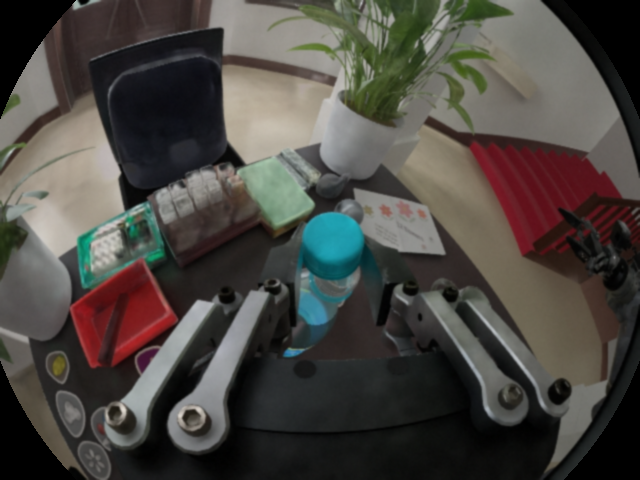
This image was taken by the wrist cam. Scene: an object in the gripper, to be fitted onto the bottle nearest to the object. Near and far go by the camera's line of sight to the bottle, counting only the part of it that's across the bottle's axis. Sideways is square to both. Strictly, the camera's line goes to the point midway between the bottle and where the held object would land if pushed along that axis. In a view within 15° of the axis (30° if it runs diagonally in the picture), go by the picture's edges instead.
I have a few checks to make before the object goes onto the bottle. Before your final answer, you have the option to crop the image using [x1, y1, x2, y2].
[250, 220, 380, 350]
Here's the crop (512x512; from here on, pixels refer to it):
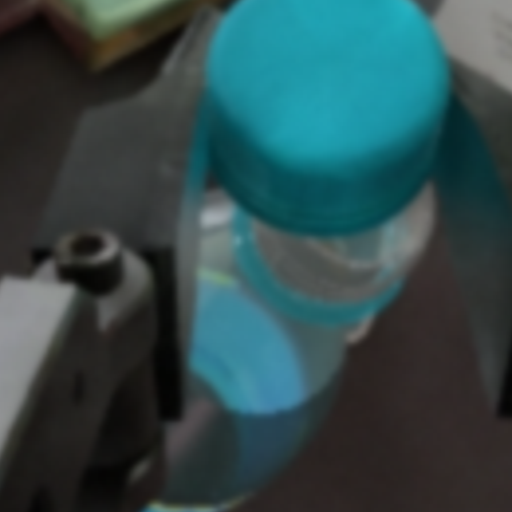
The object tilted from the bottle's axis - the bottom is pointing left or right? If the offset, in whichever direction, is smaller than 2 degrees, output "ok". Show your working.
Bottom at (320, 129)
10 mm back along its center line: (326, 92)
If it were straight, that would be at (345, 93)
The difference has a component of 16.0 px left
At about 7.9 px/mm, that's 16.0 / 7.9 = 2.0 mm
Its tail end leans asin(2.0 / 10) = 12° that way, so its bottom points right
Answer: right
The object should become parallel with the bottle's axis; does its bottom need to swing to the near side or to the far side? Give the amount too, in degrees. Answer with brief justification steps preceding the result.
Bottom at (320, 129)
10 mm back along its center line: (326, 92)
If it were straight, that would be at (345, 93)
The difference has a component of 9.5 px to the near side
At about 6.37 px/mm, that's 9.5 / 6.37 = 1.5 mm
Its tail end leans asin(1.5 / 10) = 9° that way, so its bottom points to the far side
Answer: 9 degrees to the near side
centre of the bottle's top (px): (358, 194)
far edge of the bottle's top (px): (398, 138)
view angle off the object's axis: 29 degrees
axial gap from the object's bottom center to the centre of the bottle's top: 8.3 mm
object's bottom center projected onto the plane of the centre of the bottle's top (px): (302, 156)
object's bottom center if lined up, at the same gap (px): (379, 169)
